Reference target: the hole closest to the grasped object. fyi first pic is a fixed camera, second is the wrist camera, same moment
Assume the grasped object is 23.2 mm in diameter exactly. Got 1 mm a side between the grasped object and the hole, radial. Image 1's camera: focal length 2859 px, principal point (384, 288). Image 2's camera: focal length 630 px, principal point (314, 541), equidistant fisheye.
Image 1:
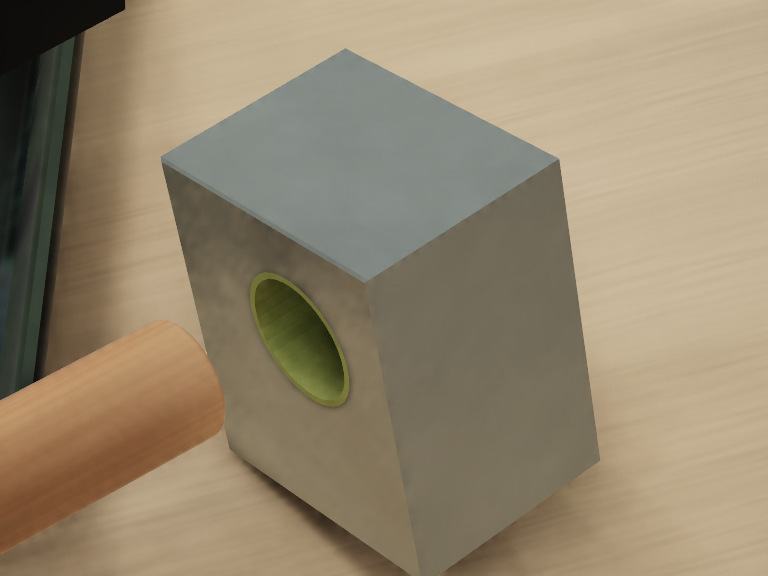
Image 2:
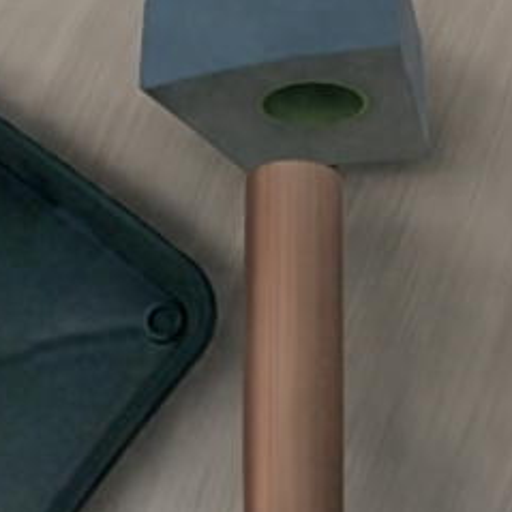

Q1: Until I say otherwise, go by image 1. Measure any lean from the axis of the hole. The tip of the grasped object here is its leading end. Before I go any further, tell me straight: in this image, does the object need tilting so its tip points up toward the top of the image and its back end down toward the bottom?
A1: Yes
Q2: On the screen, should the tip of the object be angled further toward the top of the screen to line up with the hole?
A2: Yes
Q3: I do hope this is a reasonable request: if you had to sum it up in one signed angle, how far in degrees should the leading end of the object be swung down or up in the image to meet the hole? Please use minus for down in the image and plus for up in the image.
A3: +4°
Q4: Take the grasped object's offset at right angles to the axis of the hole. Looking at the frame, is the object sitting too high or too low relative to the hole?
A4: Too high
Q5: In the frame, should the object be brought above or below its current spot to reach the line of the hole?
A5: Below
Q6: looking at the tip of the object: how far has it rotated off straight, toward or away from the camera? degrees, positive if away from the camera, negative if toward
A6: +3°
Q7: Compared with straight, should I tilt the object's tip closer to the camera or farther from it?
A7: Closer to the camera.
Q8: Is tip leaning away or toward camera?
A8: away
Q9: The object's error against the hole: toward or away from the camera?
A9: Away
